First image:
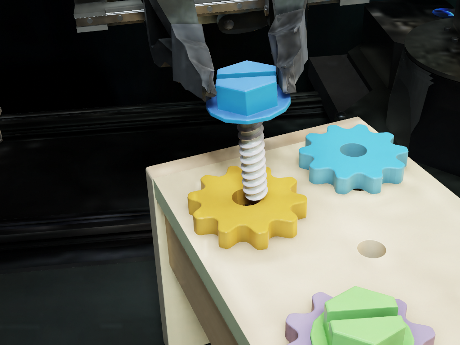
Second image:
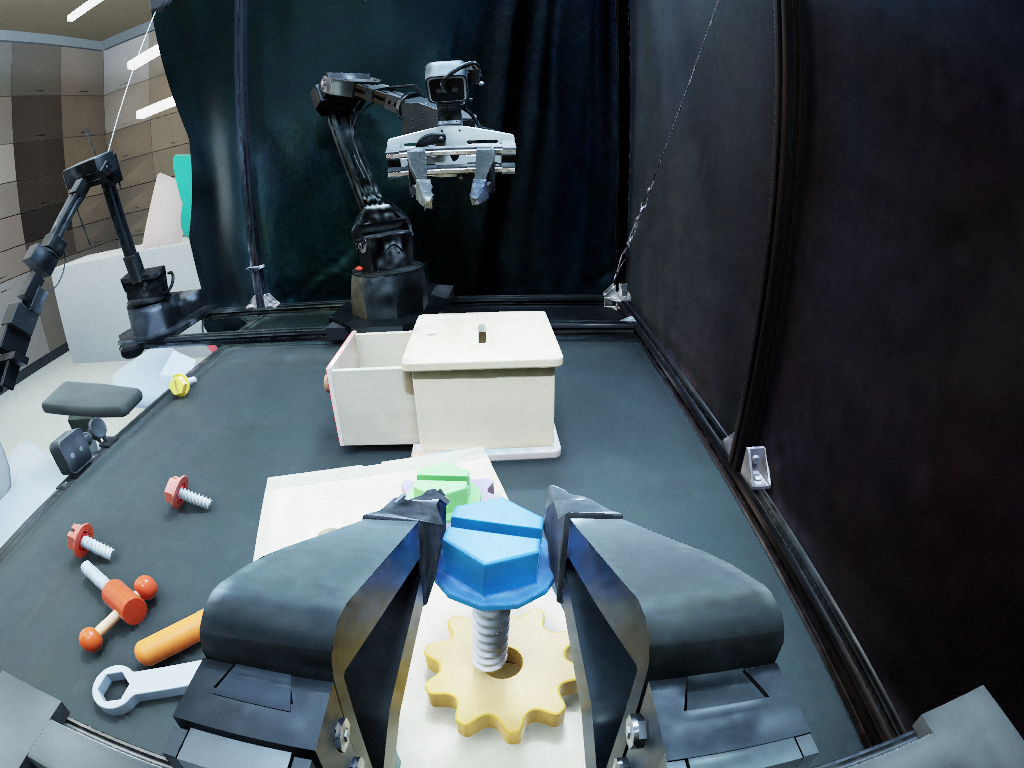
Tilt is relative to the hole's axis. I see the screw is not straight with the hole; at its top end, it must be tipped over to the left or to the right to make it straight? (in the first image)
It must be tipped to the right.

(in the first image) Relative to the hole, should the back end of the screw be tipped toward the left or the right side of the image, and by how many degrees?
Toward the right side, 3 degrees

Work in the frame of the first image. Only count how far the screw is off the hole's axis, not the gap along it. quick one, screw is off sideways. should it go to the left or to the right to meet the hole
to the left

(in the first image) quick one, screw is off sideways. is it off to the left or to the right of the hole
to the right

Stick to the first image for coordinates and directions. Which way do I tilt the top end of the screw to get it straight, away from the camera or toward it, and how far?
Away from the camera, 2 degrees

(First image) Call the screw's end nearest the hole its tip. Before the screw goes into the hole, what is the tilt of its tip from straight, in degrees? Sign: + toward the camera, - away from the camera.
-2°
